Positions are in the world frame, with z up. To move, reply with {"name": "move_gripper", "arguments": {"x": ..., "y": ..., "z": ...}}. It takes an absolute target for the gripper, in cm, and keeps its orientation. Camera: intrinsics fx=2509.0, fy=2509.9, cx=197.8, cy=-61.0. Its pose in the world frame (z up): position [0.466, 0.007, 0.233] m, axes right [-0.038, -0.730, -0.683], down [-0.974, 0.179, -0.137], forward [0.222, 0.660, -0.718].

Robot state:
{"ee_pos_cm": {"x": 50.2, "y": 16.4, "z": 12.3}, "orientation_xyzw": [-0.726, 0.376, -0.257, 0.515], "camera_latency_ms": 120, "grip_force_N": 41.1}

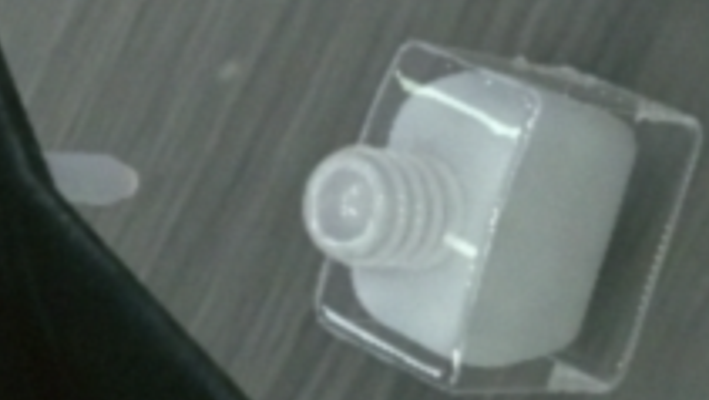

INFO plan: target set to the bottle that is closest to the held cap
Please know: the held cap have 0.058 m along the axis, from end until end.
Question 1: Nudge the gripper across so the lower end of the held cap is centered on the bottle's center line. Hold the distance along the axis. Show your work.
Now at {"x": 50.2, "y": 16.4, "z": 12.3}
Move by {"x": 0.0, "y": 0.3, "z": 0.0}
x: 50.2 + 0.0 = 50.2
y: 16.4 + 0.3 = 16.7
z: 12.3 + 0.0 = 12.3
Answer: {"name": "move_gripper", "arguments": {"x": 50.2, "y": 16.7, "z": 12.3}}
